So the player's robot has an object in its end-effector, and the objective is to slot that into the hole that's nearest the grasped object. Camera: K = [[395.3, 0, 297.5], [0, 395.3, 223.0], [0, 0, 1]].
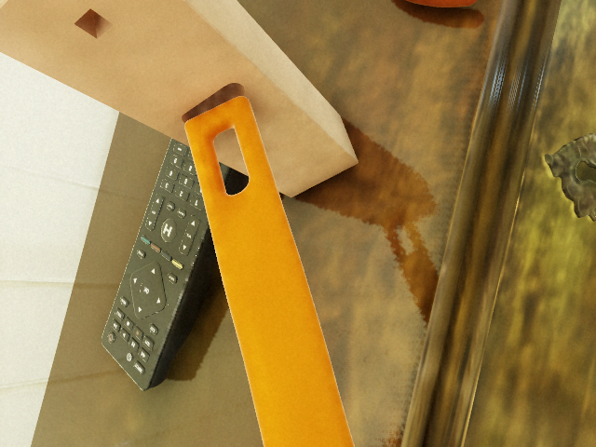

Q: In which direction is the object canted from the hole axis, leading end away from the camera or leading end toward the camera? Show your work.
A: If it were straight, the object would be seen about 52° from end-on
It's seen about 49° from end-on
Its back end leans 52 - 49 = 3° toward the camera, so its leading end points away from the camera
=> away
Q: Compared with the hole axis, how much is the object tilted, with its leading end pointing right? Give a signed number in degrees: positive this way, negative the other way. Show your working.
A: Leading end at (215, 110)
50 mm back along its center line: (256, 253)
If it were straight, that would be at (253, 256)
The difference has a component of 3.6 px right
At about 3.73 px/mm, that's 3.6 / 3.73 = 1.0 mm
Its back end leans asin(1.0 / 50) = 1° that way, so its leading end points left
=> -1
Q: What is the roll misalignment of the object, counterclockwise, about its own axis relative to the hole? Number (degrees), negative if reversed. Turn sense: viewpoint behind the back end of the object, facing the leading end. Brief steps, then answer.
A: Across its leading end, its midline runs from (185, 125) to (246, 95)
Matched to the hole, that would run from (190, 128) to (242, 91)
So it's rolled about 13° clockwise
=> -13
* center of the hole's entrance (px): (213, 105)
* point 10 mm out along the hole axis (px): (220, 130)
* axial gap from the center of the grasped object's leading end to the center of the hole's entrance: 2.6 mm
